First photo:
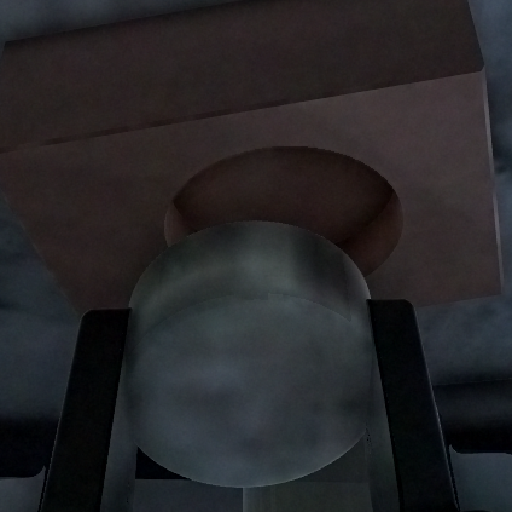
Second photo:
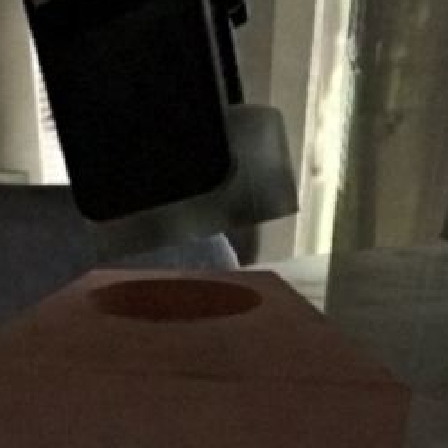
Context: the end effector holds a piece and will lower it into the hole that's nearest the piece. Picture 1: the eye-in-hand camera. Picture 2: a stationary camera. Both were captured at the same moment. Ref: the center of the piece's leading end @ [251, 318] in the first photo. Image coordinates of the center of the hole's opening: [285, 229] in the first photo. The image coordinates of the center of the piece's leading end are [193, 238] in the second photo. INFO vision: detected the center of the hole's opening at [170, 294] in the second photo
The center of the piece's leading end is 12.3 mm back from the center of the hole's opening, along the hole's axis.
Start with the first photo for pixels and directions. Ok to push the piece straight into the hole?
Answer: No. Swing the piece's rear end 14° farther from the camera, pivoting on its leading end. Move the piece 6 mm right and 6 mm closer to the camera. Then slide it straight in.
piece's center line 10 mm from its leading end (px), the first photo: [252, 366]
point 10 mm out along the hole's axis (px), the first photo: [287, 281]
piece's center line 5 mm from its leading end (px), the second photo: [187, 212]
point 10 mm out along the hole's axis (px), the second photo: [170, 247]
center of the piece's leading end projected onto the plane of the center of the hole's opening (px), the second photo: [191, 302]
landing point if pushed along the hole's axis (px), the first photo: [251, 254]
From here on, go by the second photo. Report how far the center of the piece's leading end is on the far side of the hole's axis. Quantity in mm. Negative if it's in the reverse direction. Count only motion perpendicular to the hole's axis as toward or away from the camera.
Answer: -7
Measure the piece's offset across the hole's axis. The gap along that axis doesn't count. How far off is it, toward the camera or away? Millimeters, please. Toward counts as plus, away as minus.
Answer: +7 mm
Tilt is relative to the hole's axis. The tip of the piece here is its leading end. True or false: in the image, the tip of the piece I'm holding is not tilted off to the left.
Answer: True
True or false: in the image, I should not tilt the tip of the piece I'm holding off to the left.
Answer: False
